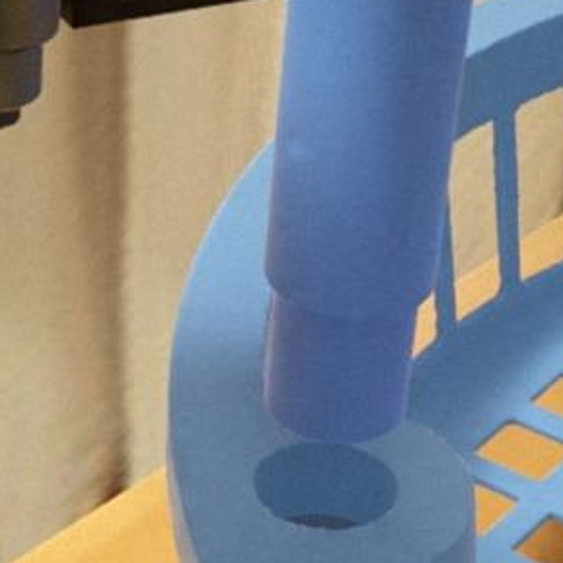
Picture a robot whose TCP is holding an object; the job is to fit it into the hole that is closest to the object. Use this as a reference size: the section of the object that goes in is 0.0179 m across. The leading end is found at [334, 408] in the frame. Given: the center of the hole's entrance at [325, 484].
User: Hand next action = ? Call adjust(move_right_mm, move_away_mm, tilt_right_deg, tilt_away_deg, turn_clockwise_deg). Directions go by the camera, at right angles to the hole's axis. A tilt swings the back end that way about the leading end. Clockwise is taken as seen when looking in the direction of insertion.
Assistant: adjust(-0.3, 0.2, -1, 0, 0)
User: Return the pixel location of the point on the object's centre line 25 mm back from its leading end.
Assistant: [353, 239]
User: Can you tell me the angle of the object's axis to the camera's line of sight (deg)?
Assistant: 56°
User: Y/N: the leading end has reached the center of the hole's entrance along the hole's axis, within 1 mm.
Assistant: no
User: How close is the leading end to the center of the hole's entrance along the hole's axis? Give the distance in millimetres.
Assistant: 12 mm
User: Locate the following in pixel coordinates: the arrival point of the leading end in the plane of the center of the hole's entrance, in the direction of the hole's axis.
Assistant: [327, 485]
